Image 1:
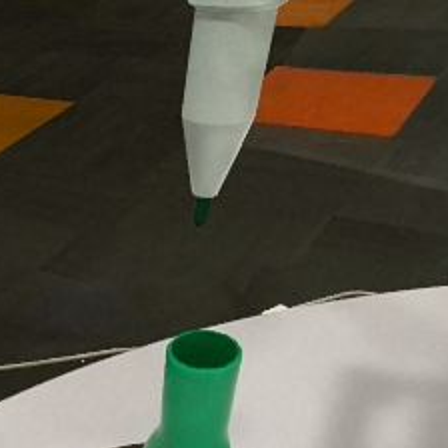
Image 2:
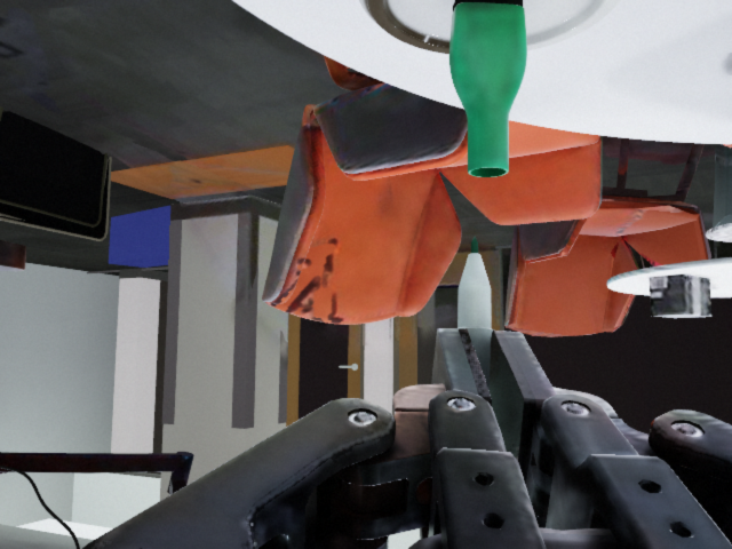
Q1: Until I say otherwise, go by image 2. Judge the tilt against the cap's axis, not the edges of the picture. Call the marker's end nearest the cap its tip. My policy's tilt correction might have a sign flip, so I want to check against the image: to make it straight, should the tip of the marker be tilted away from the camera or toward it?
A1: The tip should be tilted toward the camera.
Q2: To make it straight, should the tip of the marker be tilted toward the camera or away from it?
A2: The tip should be tilted 5° toward the camera.
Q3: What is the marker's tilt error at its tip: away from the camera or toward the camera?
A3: The tip is off by 5° away from the camera.
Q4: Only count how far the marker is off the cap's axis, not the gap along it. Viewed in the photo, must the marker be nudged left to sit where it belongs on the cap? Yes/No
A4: No
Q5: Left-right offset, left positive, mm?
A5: 4 mm
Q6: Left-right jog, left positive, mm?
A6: -4 mm
